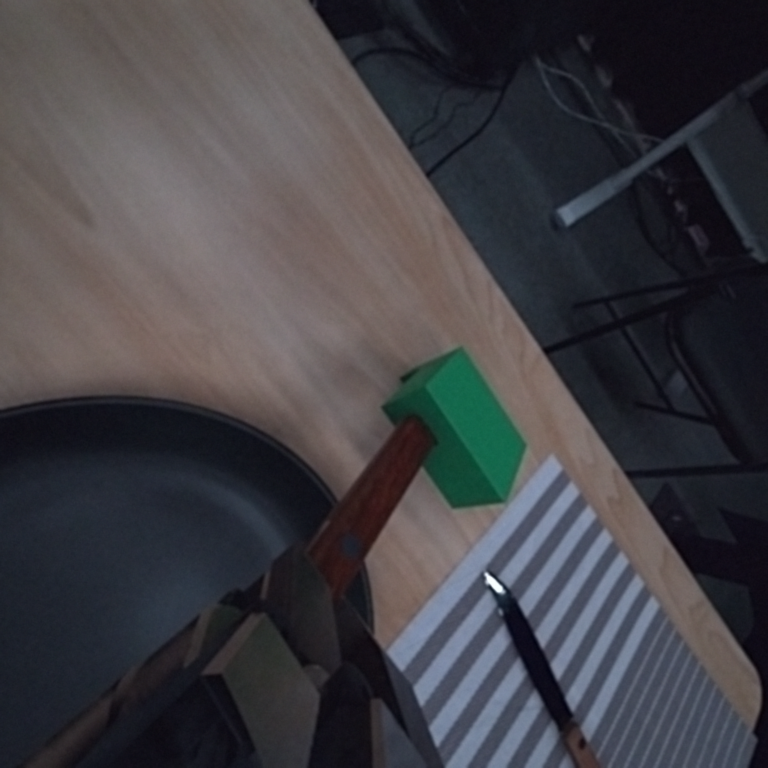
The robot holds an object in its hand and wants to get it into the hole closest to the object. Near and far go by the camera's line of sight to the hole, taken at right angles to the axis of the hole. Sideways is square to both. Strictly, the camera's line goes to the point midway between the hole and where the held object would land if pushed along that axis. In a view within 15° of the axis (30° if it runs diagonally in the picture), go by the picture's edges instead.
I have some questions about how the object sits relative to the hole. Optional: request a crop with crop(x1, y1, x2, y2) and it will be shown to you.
crop(350, 360, 510, 520)
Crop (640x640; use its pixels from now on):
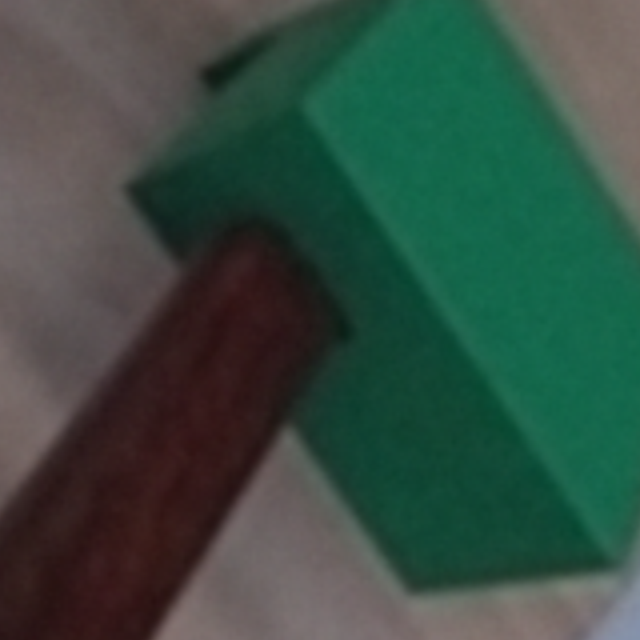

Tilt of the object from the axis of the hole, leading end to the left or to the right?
Left

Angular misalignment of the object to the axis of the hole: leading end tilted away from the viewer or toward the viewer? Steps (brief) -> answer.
If it were straight, the object would be seen about 46° from end-on
It's seen about 41° from end-on
Its rear end leans 46 - 41 = 5° toward the viewer, so its leading end points away from the viewer
=> Away
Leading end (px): (273, 278)
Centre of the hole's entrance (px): (277, 285)
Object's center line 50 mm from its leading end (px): (36, 626)
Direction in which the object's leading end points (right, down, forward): [0.45, -0.44, 0.78]
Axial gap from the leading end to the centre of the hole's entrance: 1.3 mm
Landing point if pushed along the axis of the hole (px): (278, 271)
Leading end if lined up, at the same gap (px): (271, 292)
